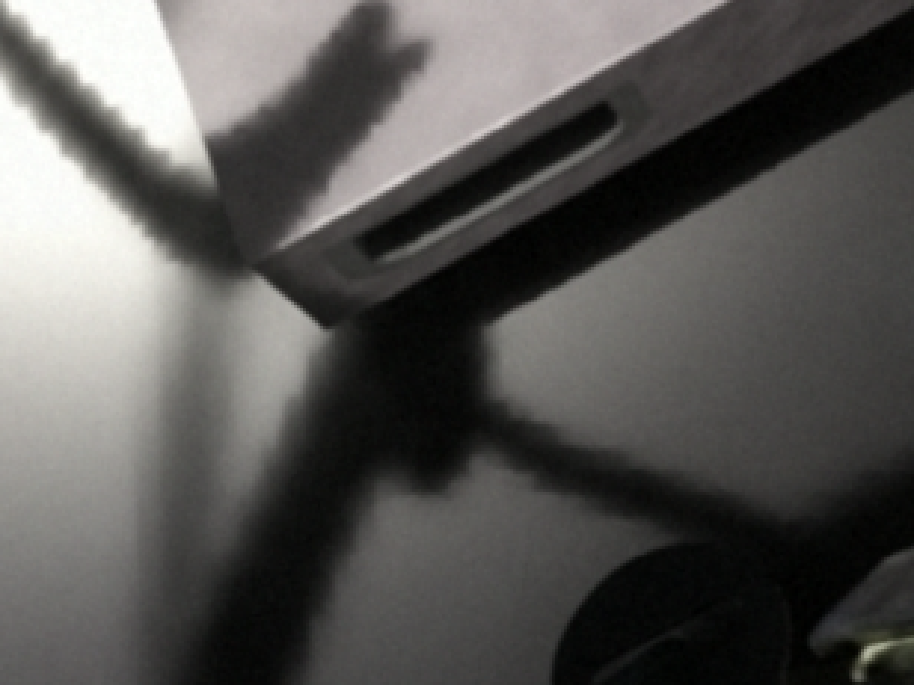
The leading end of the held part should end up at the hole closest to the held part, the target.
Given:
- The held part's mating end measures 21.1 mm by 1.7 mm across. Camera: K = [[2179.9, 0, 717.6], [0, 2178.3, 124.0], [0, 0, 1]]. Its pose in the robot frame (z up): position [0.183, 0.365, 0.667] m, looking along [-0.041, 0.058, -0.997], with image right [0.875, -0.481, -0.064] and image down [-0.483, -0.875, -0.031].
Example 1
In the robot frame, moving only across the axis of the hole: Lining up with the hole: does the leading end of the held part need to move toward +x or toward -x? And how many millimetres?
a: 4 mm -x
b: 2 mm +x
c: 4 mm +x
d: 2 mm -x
c
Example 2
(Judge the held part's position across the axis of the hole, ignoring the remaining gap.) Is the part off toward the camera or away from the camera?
away from the camera
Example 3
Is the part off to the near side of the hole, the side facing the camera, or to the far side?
far
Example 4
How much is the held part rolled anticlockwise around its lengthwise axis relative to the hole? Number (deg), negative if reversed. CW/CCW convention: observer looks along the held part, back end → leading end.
-2.0
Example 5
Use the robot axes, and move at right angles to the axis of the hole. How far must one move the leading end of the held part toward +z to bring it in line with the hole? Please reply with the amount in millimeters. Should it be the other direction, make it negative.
11
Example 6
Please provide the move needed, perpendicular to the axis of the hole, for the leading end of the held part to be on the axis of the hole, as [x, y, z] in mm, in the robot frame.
[3.9, 6.1, 10.9]
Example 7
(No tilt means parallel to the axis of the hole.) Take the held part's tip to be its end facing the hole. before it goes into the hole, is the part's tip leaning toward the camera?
no
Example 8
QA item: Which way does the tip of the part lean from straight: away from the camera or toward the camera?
The tip leans 15.3° away from the camera.
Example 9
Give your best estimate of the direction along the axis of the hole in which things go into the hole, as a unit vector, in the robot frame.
[0.00, 0.87, -0.49]
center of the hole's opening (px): (492, 186)
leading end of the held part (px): (633, 560)
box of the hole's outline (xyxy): [354, 103, 623, 262]
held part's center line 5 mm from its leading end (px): (650, 603)
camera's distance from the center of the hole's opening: 19.8 cm
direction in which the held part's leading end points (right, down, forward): [-0.32, -0.59, 0.74]
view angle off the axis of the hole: 56.1 deg
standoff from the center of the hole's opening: 33 mm
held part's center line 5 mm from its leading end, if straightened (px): (655, 610)
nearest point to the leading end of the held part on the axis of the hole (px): (625, 494)
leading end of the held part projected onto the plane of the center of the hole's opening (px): (506, 263)
